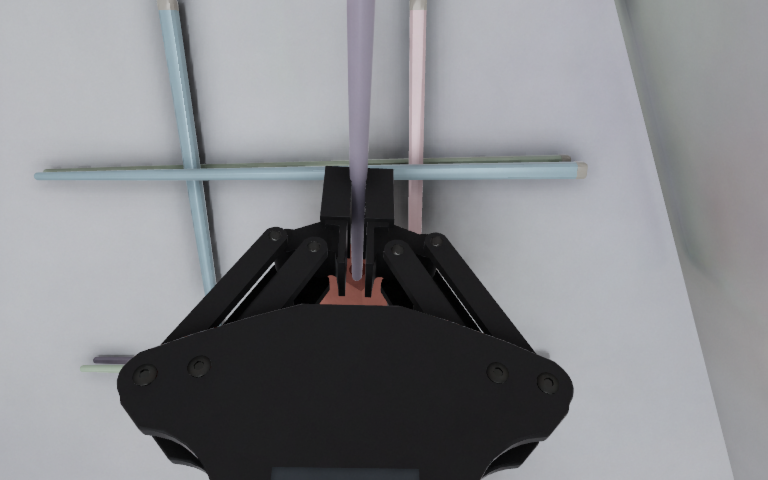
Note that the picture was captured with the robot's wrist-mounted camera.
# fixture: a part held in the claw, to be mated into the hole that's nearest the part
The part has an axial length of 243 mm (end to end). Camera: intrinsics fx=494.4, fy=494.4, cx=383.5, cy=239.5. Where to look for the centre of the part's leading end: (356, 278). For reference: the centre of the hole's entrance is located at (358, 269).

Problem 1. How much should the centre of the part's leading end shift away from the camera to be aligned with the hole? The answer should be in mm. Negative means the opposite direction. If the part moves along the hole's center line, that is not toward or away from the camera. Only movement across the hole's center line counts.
5
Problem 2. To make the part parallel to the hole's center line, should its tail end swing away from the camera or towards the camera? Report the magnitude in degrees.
0.4° away
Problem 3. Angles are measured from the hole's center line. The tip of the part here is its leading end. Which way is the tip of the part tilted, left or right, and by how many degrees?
Left, 3.6 degrees
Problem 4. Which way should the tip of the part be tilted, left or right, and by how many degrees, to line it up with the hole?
Right, 3.6 degrees
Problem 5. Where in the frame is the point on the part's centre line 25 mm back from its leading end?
(357, 233)
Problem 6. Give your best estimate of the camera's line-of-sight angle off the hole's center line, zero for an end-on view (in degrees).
35.9
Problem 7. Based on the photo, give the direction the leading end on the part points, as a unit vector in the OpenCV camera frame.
[-0.05, 0.63, 0.78]
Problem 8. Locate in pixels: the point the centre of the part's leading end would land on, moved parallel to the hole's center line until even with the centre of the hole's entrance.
(357, 281)
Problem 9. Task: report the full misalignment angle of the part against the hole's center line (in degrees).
3.7
